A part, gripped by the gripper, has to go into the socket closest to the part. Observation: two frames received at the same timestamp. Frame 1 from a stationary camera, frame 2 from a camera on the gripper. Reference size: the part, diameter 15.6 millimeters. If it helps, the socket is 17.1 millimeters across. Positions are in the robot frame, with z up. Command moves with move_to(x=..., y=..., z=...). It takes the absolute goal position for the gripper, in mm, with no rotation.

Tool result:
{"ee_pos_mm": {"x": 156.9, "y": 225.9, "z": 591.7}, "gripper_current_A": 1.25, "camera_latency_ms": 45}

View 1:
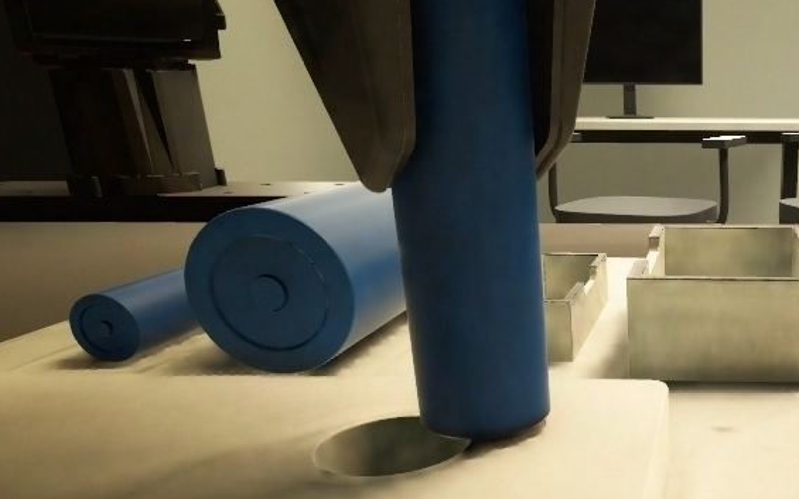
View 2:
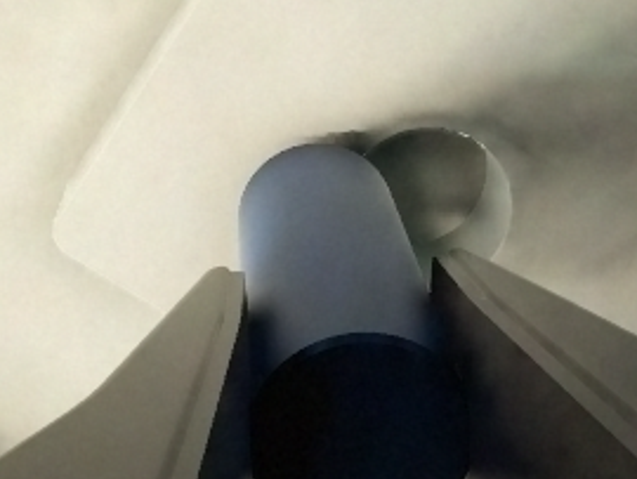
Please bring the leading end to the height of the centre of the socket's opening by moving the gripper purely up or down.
move_to(x=156.9, y=225.9, z=590.7)

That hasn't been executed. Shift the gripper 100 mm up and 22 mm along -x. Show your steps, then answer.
Now at {"x": 156.9, "y": 225.9, "z": 591.7}
Move by {"x": -22.0, "y": 0.0, "z": 100.0}
x: 156.9 - 22.0 = 134.9
y: 225.9 + 0.0 = 225.9
z: 591.7 + 100.0 = 691.7
So: move_to(x=134.9, y=225.9, z=691.7)
